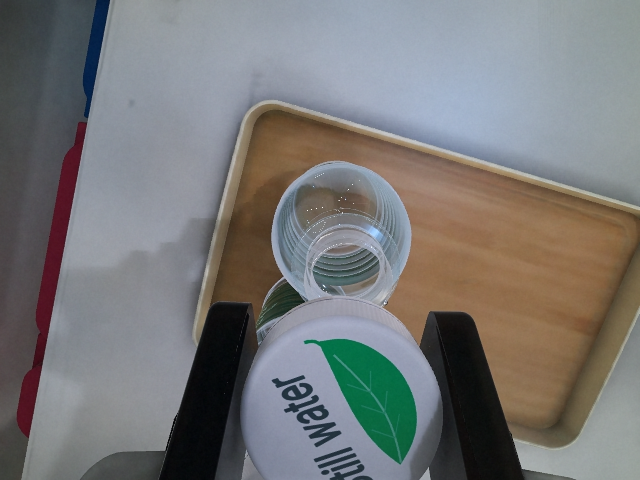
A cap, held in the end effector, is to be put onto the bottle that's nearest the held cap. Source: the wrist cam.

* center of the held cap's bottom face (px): (338, 381)
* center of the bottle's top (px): (348, 282)
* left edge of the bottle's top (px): (303, 286)
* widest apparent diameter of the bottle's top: 90 px
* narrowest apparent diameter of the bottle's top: 86 px
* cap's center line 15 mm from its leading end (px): (341, 417)
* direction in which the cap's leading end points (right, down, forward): [0.01, -0.04, 1.00]
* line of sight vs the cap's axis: 21°
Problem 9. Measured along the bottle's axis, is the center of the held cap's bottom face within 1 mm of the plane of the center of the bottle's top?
no
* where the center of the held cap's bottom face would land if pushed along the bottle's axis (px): (334, 304)
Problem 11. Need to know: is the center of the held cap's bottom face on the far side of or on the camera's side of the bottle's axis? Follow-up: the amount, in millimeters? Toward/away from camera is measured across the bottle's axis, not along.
far side, 6.0 mm
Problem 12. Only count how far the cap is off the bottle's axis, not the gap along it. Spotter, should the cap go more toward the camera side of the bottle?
Yes
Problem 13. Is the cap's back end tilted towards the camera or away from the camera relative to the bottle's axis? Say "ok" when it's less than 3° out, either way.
towards
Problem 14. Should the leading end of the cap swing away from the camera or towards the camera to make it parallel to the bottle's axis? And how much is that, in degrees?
towards, 9°
